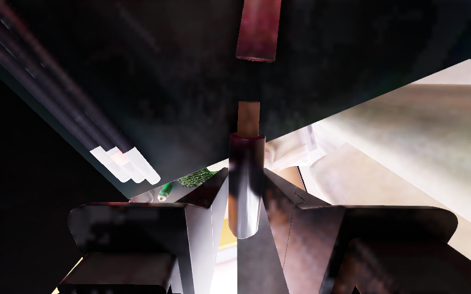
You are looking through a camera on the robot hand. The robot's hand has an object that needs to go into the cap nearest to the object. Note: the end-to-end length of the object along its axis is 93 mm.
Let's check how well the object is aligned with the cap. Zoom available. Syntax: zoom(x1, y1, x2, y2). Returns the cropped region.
zoom(180, 40, 320, 180)
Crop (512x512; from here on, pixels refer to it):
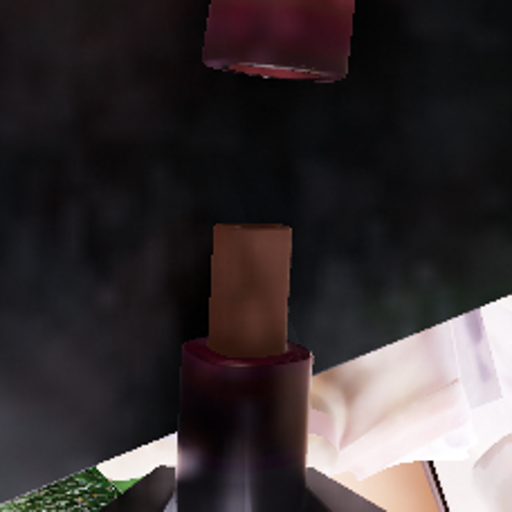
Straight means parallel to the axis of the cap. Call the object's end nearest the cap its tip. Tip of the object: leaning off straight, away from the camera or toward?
Away
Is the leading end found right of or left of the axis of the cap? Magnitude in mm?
0 mm
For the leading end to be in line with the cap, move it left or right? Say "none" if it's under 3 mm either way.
none
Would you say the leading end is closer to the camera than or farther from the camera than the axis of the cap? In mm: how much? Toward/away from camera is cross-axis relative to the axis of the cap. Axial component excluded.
Hard to tell from this view: probably between 3 mm closer and 11 mm farther. A closer look or another angle would help.
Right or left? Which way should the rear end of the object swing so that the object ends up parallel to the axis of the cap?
left
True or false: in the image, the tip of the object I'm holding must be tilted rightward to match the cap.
True
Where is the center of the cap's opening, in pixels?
(273, 72)
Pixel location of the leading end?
(252, 224)
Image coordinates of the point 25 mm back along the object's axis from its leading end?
(245, 381)
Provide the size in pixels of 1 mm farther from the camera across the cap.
0.7
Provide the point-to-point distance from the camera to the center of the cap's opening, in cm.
8.5 cm
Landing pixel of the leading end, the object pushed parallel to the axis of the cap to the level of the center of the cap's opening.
(274, 72)
